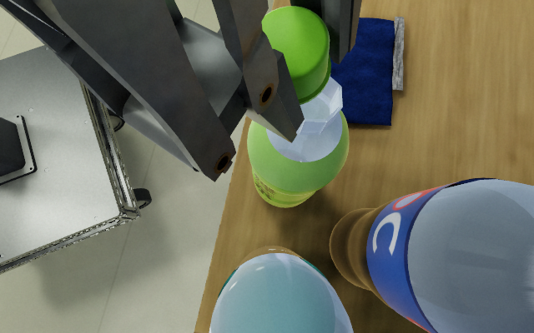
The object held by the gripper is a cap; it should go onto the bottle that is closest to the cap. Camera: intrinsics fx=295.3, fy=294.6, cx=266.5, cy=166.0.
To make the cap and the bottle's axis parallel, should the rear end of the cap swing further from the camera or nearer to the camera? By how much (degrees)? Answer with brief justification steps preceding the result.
Lower end at [292, 69]
20 mm back along its center line: [288, 45]
If it were straight, that would be at [297, 40]
The difference has a component of 6.2 px nearer to the camera
At about 2.4 px/mm, that's 6.2 / 2.4 = 2.6 mm
Its rear end leans asin(2.6 / 20) = 7° that way, so its lower end points further from the camera
Answer: Further, 7°
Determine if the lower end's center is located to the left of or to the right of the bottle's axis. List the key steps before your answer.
Lower end at [292, 69], bottle at [315, 96]
Gap along the axis ≈ 9.8 mm
Pushed straight on, it lands at [290, 80]
Its miss has a component of 27.8 px to the left
Scale that way ≈ 2.15 px/mm
Offset = 27.8 / 2.15 = 12.9 mm
Answer: Left
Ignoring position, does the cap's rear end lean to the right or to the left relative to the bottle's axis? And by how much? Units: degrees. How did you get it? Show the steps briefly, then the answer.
Lower end at [292, 69]
20 mm back along its center line: [288, 45]
If it were straight, that would be at [297, 40]
The difference has a component of 7.5 px to the left
At about 2.7 px/mm, that's 7.5 / 2.7 = 2.8 mm
Its rear end leans asin(2.8 / 20) = 8° that way, so its lower end points to the right
Answer: Left, 8°
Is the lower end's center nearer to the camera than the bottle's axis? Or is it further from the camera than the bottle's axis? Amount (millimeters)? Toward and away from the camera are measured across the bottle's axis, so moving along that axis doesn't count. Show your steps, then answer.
Lower end at [292, 69], bottle at [315, 96]
Gap along the axis ≈ 9.8 mm
Pushed straight on, it lands at [290, 80]
Its miss has a component of 8.9 px further from the camera
Scale that way ≈ 1.97 px/mm
Offset = 8.9 / 1.97 = 4.5 mm
Answer: Further, 4.5 mm
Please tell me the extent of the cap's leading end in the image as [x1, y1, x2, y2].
[255, 34, 330, 105]
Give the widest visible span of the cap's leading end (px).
77 px
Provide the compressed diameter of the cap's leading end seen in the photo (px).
70 px
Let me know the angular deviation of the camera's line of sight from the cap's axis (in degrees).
26°
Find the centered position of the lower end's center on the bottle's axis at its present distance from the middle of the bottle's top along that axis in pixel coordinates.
[318, 86]
